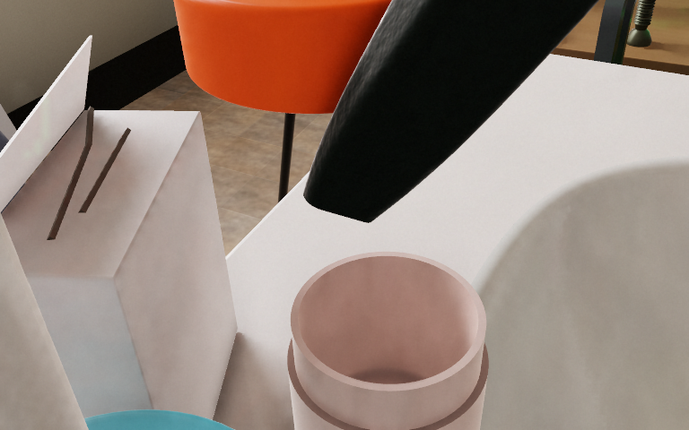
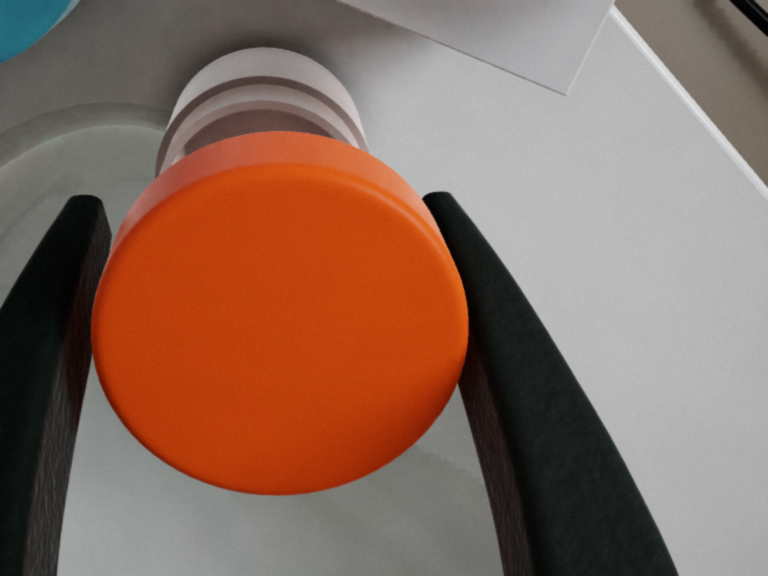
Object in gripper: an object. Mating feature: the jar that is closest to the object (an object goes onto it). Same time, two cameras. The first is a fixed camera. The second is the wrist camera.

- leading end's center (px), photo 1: (326, 50)
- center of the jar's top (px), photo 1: (387, 313)
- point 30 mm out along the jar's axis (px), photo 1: (388, 221)
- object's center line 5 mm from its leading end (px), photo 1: (325, 26)
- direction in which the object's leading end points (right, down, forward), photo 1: [0.04, 0.81, 0.58]
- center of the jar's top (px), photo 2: (264, 205)
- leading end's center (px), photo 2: (282, 295)
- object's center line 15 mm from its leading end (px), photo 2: (284, 340)
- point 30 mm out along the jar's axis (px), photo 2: (262, 257)
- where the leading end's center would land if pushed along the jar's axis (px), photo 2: (281, 157)
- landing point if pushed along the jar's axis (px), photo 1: (338, 312)
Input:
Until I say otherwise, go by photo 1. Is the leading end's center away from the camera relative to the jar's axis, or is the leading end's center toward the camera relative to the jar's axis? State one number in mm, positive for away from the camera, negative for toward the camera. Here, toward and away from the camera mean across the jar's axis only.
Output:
0
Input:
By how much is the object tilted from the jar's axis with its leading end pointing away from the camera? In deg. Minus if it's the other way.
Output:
-1
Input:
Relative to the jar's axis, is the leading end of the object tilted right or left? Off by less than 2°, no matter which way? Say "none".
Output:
none
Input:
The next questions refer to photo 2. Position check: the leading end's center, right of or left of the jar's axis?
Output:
right
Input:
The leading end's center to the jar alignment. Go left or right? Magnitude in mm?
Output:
left, 4 mm
